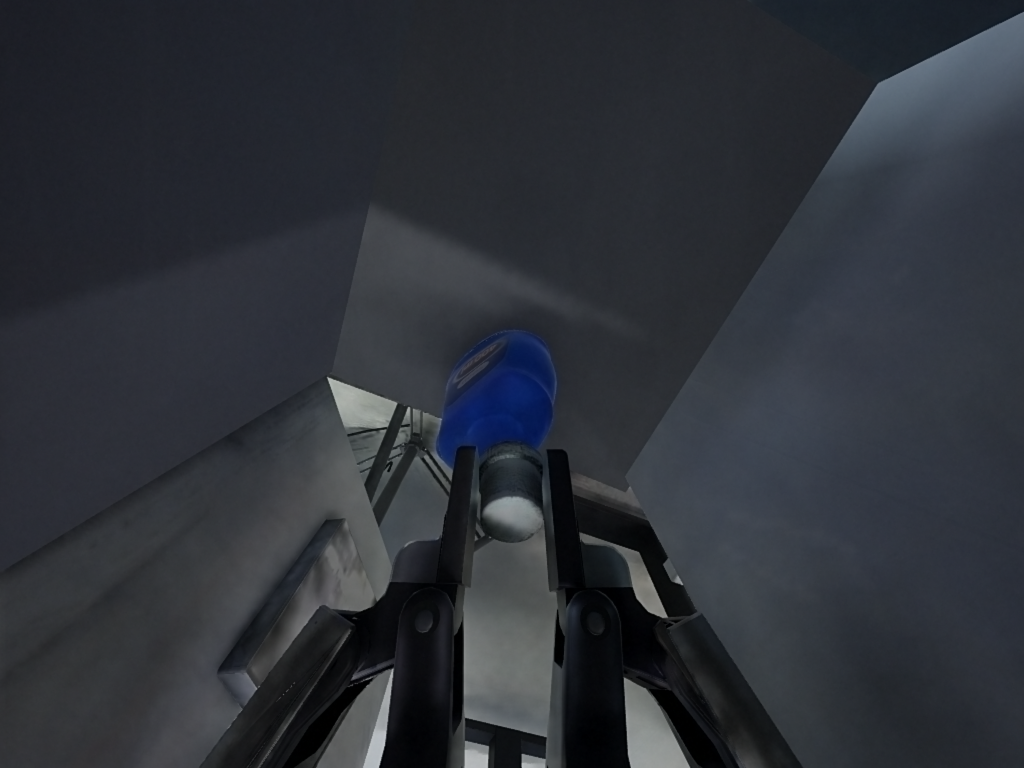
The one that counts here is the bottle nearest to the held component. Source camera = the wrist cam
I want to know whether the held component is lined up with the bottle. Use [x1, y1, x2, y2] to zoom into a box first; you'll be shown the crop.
[440, 400, 570, 530]
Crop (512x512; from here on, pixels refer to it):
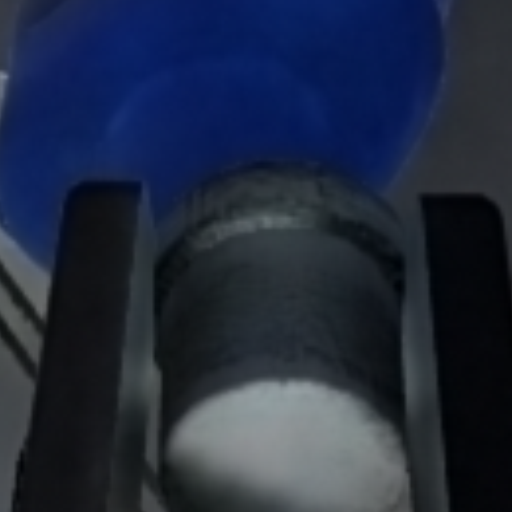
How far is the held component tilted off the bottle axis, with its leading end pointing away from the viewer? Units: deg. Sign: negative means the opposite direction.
-3
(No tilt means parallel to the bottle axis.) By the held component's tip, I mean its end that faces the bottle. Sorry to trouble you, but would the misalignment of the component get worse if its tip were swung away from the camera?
No
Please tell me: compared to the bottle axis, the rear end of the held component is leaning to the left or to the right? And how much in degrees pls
right, 1°
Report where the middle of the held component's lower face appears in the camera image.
(280, 269)
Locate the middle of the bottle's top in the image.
(188, 217)
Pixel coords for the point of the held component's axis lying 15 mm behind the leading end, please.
(282, 384)
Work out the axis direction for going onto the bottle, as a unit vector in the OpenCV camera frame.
[0.00, -0.35, 0.94]
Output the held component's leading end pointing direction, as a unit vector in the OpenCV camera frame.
[-0.01, -0.40, 0.91]
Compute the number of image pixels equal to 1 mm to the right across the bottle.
9.9
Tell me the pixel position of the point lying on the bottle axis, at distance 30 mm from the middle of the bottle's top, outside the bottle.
(160, 430)
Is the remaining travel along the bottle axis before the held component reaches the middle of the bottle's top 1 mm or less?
no
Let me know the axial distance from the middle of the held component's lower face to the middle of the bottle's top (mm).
8.6 mm
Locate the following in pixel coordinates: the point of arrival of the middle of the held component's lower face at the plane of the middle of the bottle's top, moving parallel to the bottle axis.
(280, 218)
